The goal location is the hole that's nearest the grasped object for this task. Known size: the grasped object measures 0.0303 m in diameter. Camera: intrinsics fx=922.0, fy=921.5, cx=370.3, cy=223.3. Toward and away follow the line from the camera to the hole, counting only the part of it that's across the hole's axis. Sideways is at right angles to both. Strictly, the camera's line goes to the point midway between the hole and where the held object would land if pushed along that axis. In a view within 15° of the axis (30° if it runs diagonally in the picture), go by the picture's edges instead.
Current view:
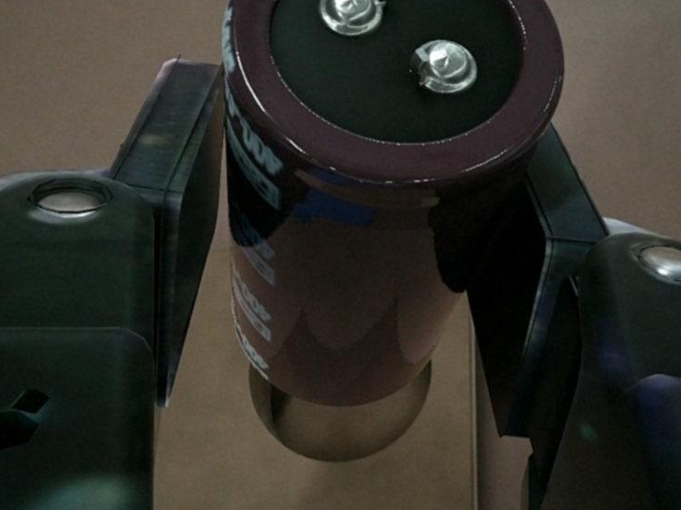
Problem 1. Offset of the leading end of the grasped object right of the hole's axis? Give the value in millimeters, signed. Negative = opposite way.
4.4
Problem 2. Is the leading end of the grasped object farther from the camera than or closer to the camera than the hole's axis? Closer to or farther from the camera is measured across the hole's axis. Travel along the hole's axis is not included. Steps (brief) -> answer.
Lower end at (338, 307), hole at (339, 368)
Gap along the axis ≈ 35.9 mm
Pushed straight in, it lands at (370, 375)
Its miss has a component of 21.5 px closer to the camera
Scale that way ≈ 5.33 px/mm
Offset = 21.5 / 5.33 = 4.0 mm
Answer: Closer
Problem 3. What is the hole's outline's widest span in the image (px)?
186 px
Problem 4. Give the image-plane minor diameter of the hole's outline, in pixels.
175 px
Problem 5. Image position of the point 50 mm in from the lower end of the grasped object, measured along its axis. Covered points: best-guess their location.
(382, 103)
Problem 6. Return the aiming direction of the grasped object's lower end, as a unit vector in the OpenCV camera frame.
[-0.12, 0.47, 0.87]
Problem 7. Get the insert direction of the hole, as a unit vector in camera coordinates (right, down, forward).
[0.13, 0.42, 0.90]
